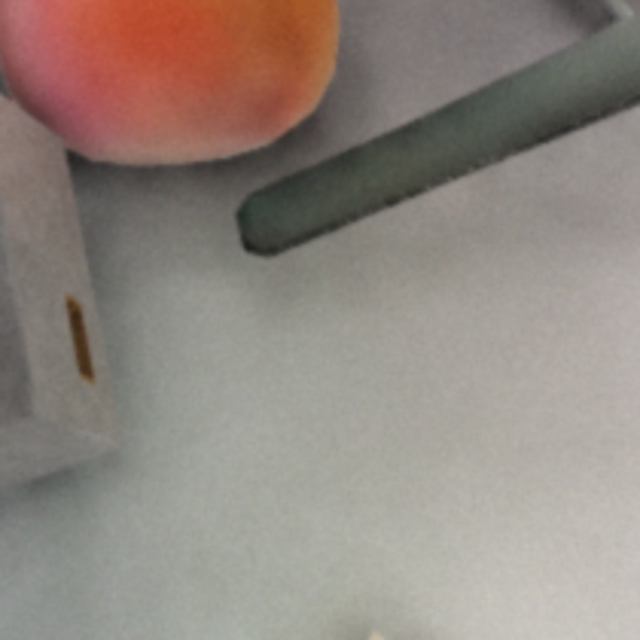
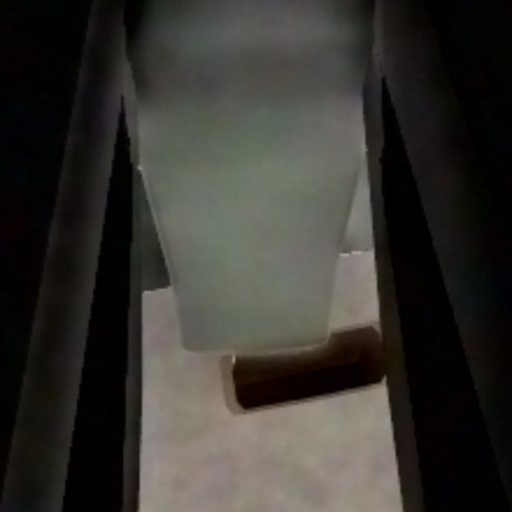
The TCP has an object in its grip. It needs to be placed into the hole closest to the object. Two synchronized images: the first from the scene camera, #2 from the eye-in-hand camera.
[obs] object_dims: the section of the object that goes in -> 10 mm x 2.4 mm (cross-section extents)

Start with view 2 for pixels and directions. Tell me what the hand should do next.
Roll the object 7° counterclockwise, as seen from its back end. Shift the object 4.9 mm right and 1.9 mm up in the image. Then slide it straight in.
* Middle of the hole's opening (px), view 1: [79, 338]
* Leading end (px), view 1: [242, 233]
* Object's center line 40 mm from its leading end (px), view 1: [531, 104]
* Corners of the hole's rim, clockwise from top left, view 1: [65, 298], [80, 305], [94, 379], [79, 373]
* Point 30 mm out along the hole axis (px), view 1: [269, 262]
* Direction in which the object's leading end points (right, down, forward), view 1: [-0.84, 0.37, 0.39]
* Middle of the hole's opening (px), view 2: [308, 367]
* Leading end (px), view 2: [254, 335]
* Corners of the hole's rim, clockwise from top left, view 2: [229, 353], [377, 324], [388, 382], [238, 411]
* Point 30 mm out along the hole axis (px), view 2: [328, 299]
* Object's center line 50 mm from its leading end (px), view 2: [252, 180]
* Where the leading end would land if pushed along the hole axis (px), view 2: [244, 395]
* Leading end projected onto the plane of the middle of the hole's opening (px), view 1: [70, 304]
